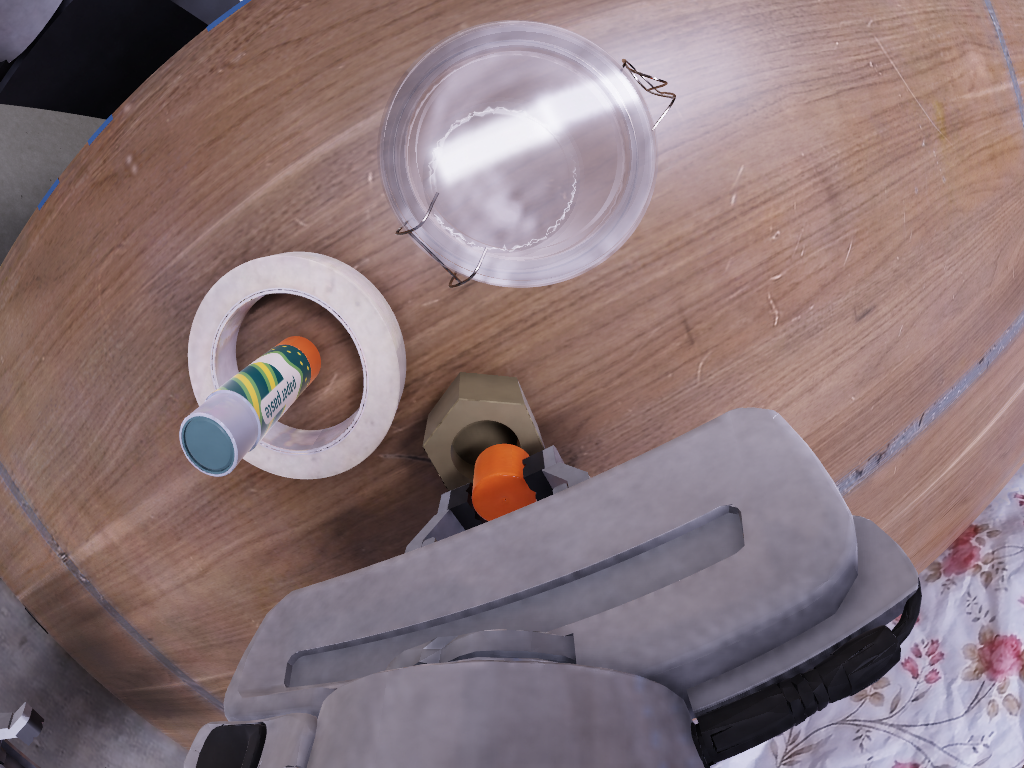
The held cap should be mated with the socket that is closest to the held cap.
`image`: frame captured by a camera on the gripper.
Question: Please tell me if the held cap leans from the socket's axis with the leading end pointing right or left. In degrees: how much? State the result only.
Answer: 4° right
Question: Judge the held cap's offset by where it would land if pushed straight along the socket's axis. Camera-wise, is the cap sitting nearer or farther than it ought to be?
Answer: farther
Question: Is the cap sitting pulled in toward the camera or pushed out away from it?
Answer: Pushed out away from the camera, 6.0 mm.
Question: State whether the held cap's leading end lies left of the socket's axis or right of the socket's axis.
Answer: Right
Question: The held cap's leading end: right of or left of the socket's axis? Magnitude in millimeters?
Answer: 7.3 mm right
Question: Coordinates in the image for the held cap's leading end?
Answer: [504, 469]
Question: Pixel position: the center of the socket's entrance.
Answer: [485, 452]
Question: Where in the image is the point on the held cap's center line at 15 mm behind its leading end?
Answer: [504, 487]
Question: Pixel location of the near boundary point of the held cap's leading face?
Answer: [501, 443]
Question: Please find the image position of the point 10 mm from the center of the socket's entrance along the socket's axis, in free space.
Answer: [486, 463]
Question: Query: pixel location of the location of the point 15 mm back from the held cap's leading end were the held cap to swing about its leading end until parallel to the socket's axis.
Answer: [506, 487]
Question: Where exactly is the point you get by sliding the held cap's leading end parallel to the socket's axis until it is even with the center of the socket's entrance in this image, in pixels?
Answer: [503, 461]
